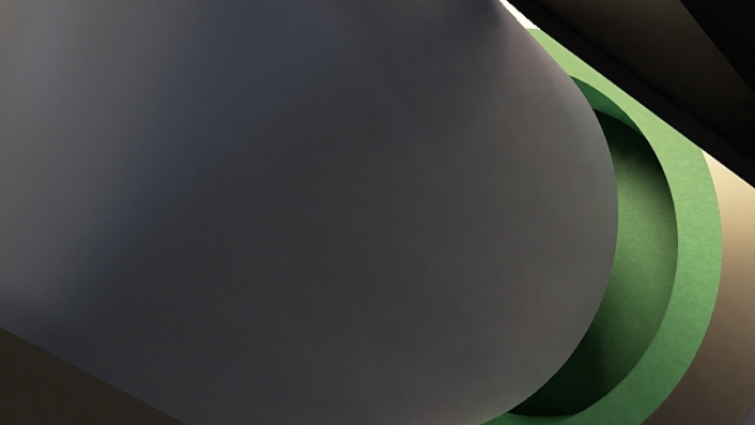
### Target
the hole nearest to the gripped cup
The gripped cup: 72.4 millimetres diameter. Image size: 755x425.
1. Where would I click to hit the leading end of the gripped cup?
(405, 217)
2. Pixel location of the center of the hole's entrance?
(485, 242)
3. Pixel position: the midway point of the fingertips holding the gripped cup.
(230, 137)
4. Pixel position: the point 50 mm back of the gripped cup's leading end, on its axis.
(221, 161)
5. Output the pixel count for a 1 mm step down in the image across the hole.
4.9
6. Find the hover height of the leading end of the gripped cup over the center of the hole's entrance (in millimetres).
30.8 mm
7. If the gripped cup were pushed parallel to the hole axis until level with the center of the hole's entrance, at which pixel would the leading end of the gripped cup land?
(470, 235)
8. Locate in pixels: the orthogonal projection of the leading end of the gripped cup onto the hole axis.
(421, 225)
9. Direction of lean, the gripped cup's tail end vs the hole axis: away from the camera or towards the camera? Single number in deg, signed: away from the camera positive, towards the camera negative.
-0.6
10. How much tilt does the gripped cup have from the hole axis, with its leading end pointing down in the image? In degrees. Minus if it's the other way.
0.9
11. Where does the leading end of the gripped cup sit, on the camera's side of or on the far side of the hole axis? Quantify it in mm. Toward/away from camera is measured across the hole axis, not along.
far side, 3.4 mm
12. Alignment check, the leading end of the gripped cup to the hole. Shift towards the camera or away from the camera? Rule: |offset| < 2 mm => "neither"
towards
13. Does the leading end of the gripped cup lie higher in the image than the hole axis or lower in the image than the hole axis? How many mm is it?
higher, 0.5 mm
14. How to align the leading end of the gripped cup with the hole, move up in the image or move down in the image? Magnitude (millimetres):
down, 0.5 mm
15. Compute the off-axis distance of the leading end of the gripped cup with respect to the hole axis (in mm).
3.4 mm
